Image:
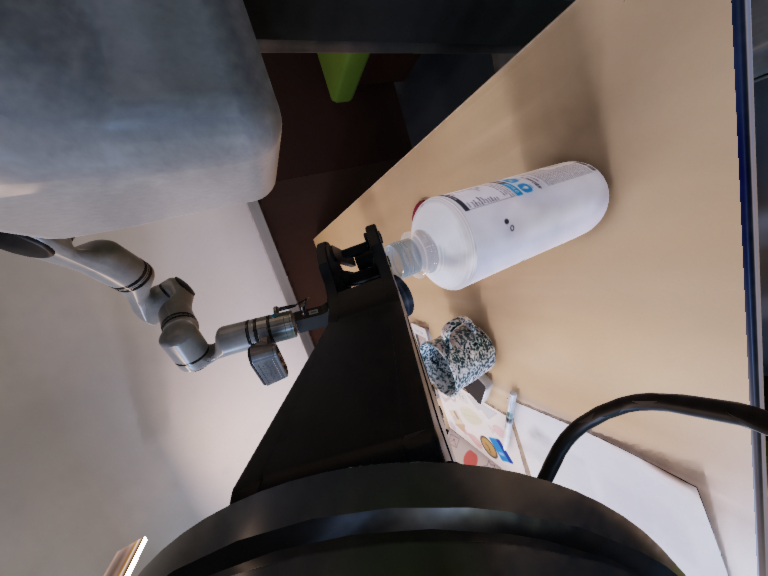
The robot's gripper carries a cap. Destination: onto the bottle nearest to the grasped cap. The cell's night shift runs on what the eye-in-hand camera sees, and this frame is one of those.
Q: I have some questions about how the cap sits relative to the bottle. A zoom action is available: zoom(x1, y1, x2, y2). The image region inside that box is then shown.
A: zoom(320, 190, 480, 350)
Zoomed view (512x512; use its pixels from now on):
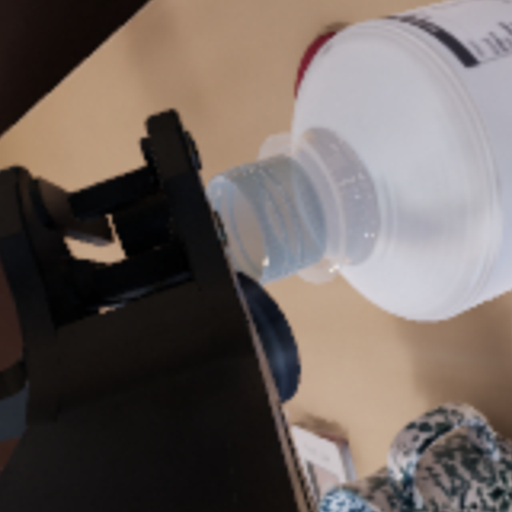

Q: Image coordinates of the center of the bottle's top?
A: [233, 232]

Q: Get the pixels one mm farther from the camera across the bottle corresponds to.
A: 2.1

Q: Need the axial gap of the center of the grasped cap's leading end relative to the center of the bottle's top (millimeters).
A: 4.4 mm

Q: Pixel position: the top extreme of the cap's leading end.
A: [217, 268]

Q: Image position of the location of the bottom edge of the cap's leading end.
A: [280, 403]

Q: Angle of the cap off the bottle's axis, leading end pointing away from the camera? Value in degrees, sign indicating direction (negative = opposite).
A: 8

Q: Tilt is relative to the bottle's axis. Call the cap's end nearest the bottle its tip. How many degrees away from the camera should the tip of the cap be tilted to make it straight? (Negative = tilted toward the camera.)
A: -8°

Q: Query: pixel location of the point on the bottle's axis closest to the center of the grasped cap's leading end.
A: [215, 238]

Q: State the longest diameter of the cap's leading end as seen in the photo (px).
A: 150 px

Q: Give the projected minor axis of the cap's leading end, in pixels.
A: 78 px

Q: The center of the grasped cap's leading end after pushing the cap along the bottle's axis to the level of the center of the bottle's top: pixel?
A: [267, 329]
